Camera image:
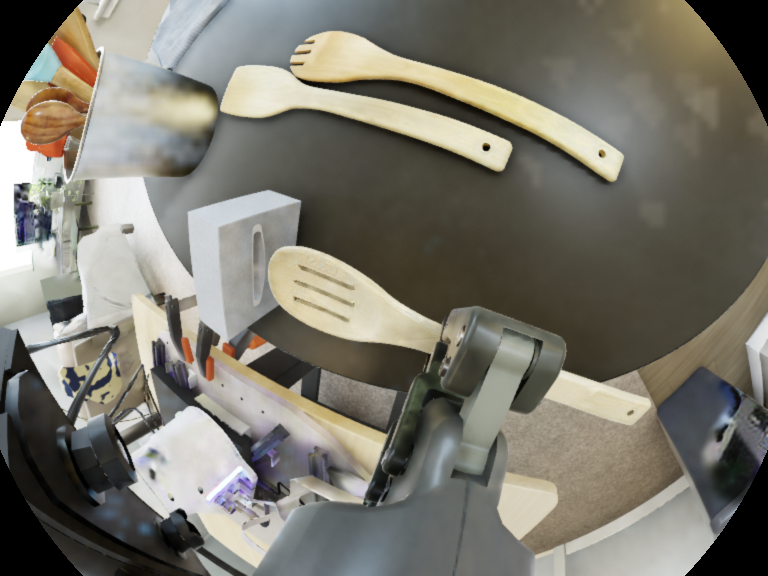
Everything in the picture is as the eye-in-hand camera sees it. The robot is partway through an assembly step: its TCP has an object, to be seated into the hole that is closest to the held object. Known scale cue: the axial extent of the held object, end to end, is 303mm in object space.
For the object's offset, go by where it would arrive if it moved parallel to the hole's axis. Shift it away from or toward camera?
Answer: Away

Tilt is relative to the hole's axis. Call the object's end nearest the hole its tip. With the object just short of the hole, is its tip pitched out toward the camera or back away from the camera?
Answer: Out toward the camera

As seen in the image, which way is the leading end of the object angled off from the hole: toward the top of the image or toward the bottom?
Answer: bottom

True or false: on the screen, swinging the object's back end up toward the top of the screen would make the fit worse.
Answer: True
